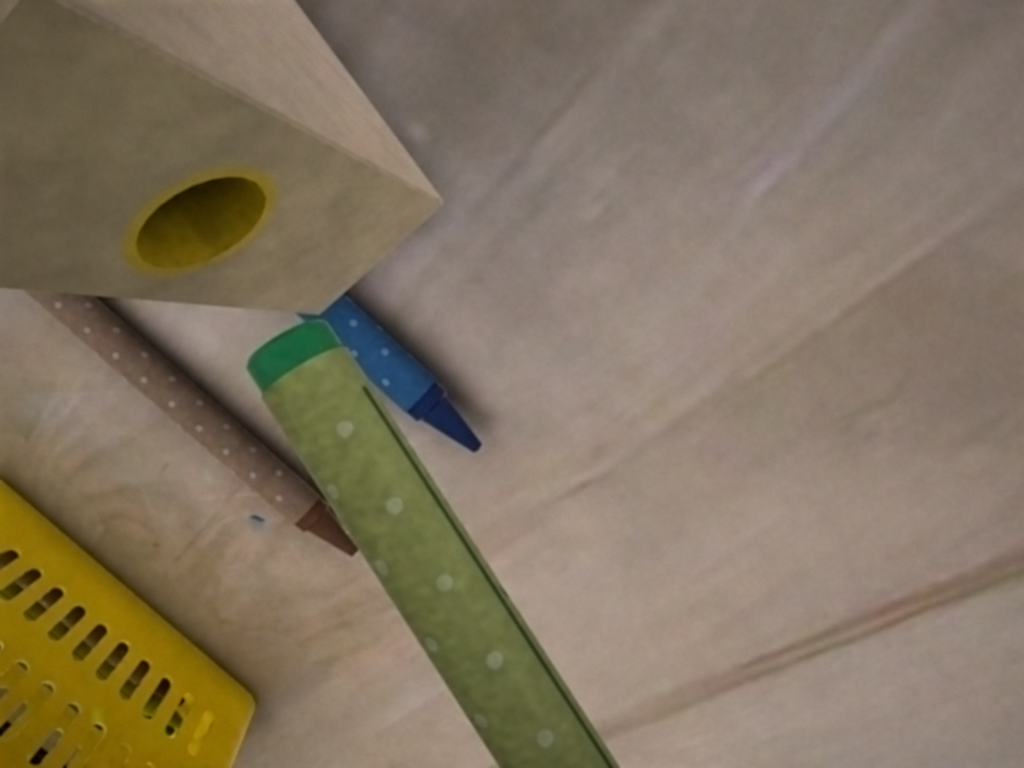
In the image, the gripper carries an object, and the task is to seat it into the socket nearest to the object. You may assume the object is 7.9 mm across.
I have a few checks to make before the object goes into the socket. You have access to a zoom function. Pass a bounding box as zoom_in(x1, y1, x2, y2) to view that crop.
zoom_in(0, 20, 580, 600)
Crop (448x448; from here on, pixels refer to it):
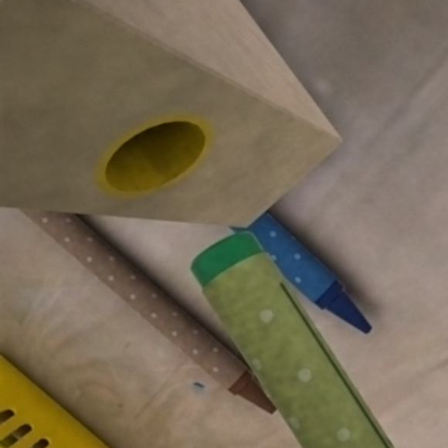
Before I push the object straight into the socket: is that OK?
No. Tilt the object's rear end 6.3° towards the camera, pivoting on its leading end. Move the object 3 mm towards the camera. Then push it straight in.
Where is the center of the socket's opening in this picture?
(157, 158)
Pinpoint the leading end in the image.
(220, 249)
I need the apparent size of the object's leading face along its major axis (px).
73
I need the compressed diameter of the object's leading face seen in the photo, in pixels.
17
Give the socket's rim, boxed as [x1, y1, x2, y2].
[104, 120, 205, 191]
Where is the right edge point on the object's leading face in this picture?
(251, 231)
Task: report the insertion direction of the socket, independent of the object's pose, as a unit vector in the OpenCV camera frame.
[-0.58, -0.80, 0.13]
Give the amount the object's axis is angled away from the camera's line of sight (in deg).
76.4
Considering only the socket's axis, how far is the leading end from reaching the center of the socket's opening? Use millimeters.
11 mm
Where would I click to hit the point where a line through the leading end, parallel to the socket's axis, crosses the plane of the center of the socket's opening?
(167, 171)
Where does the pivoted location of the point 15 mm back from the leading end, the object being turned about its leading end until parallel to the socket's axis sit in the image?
(299, 365)
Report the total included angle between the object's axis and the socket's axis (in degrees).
6.4
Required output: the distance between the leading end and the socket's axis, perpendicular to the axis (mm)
3
